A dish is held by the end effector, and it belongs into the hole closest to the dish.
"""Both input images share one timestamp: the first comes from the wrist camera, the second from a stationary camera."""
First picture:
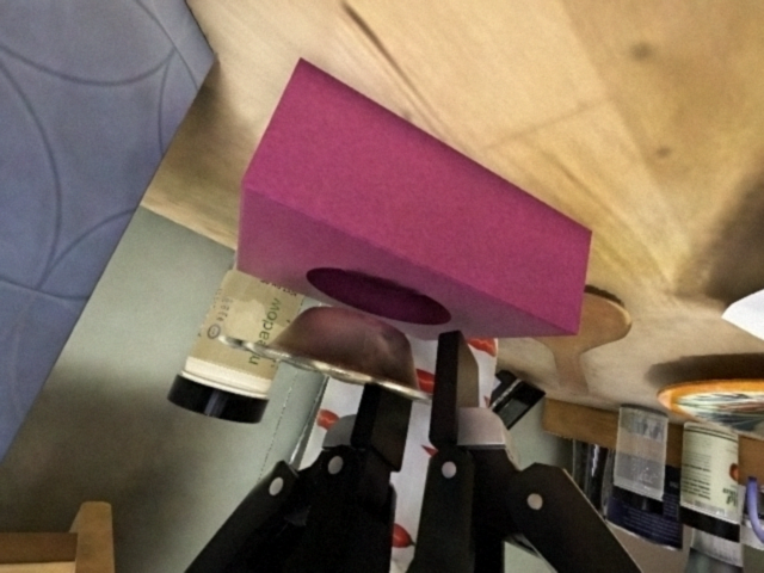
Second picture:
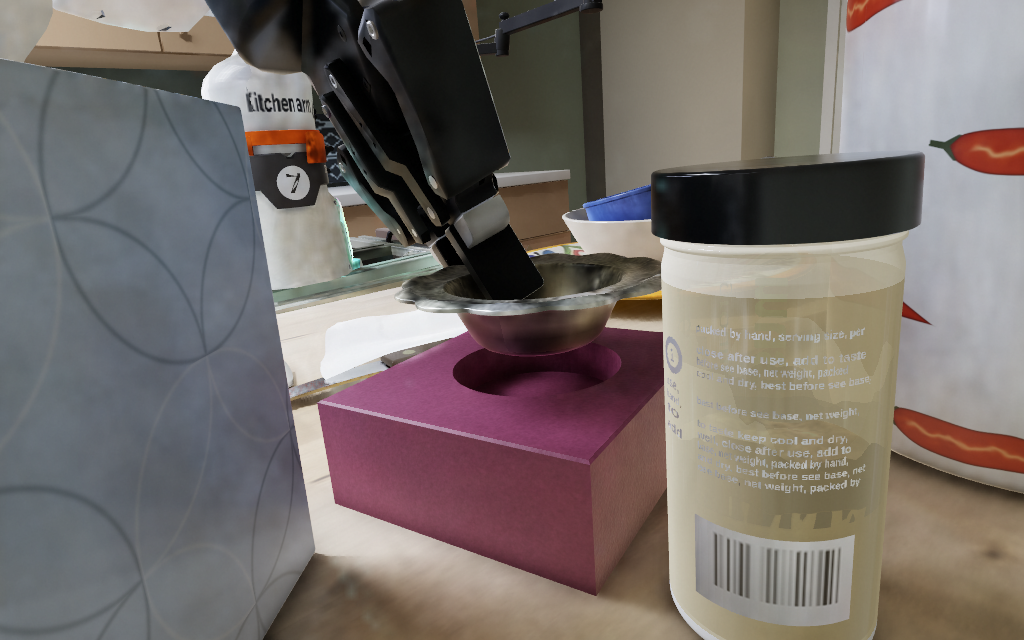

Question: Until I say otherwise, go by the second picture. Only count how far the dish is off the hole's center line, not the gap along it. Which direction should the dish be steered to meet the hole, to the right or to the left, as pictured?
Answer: It should be steered to the left.
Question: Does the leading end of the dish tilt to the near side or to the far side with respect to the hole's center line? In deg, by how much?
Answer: 0.8° to the near side
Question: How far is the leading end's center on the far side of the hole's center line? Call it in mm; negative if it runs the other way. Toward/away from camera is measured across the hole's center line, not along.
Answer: -5.2
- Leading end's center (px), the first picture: [358, 320]
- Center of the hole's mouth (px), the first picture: [377, 299]
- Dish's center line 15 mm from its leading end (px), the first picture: [347, 356]
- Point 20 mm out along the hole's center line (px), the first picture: [362, 346]
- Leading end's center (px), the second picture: [538, 341]
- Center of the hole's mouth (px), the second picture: [536, 363]
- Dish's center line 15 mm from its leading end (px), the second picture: [535, 299]
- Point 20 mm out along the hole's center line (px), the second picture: [532, 310]
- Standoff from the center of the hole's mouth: 10.2 mm
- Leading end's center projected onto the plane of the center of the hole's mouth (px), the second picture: [540, 368]
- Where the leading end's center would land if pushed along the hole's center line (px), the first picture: [366, 297]
